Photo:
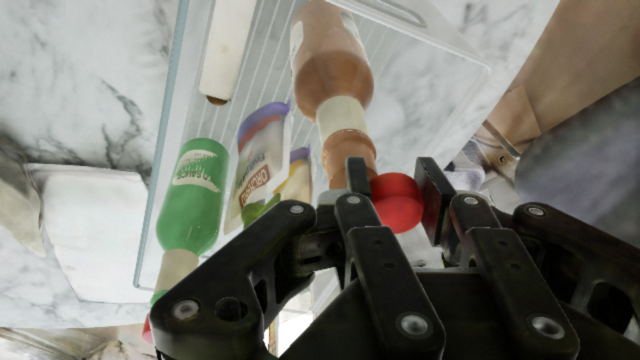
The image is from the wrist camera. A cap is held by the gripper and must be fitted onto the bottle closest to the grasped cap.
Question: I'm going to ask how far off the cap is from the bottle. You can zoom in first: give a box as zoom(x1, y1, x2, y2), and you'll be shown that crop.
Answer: zoom(290, 90, 480, 280)
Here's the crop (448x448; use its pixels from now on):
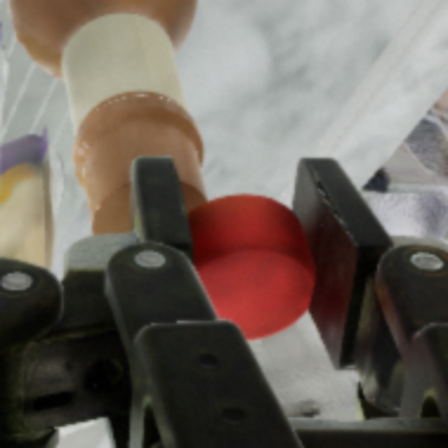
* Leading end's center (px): (234, 245)
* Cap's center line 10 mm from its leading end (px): (241, 287)
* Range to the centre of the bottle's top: 17.5 cm
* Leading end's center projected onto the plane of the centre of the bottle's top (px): (226, 214)
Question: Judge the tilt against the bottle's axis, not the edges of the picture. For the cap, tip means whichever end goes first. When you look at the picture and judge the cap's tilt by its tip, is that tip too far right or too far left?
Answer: The tip is too far right.
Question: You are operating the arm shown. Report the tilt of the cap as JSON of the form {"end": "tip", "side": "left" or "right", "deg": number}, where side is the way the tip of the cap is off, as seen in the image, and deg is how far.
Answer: {"end": "tip", "side": "right", "deg": 4}
